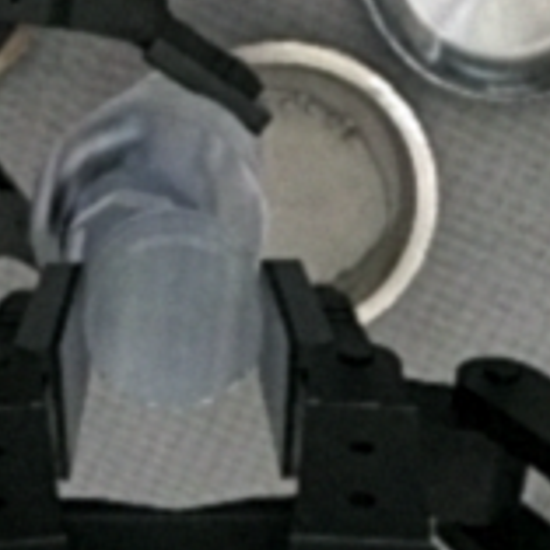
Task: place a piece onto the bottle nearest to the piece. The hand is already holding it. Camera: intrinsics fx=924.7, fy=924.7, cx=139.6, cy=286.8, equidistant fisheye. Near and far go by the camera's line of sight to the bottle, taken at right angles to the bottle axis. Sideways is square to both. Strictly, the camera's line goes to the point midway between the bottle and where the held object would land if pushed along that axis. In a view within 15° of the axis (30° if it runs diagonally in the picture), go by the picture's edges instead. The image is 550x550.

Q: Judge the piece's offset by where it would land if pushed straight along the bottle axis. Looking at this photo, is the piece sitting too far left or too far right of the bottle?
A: It's sitting too far right.
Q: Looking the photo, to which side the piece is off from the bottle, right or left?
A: Right
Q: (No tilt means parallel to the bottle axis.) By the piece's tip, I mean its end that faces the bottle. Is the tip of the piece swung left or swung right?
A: It's swung left.
